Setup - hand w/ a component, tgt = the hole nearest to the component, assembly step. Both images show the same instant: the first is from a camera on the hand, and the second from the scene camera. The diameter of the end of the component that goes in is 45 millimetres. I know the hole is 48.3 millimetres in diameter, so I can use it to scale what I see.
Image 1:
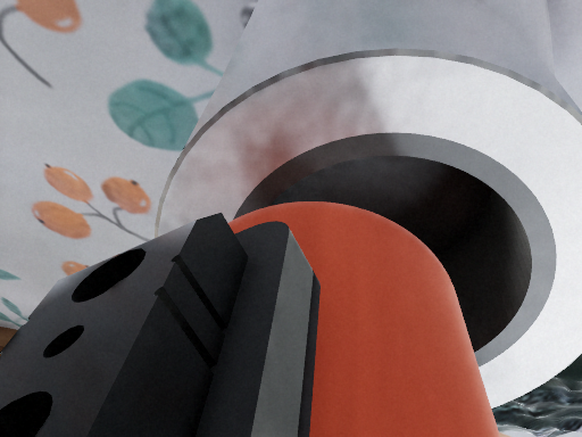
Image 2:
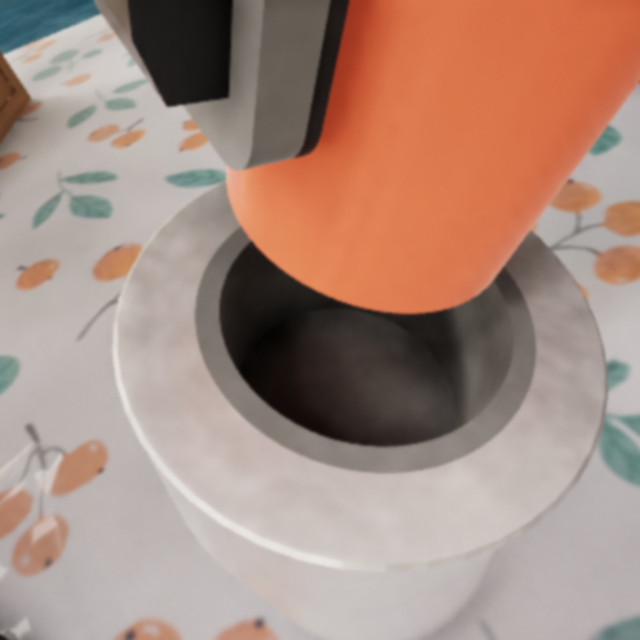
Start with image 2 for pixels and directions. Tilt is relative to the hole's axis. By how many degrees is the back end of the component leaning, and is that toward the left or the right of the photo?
7°, toward the right.

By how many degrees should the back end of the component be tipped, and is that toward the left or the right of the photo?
7°, toward the left.

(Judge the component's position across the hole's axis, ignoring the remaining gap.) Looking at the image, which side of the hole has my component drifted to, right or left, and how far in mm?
Left, 3.5 mm

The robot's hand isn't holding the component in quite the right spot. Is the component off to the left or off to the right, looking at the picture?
It's off to the left.

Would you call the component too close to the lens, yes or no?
No

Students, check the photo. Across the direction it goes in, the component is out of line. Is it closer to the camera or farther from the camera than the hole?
Farther
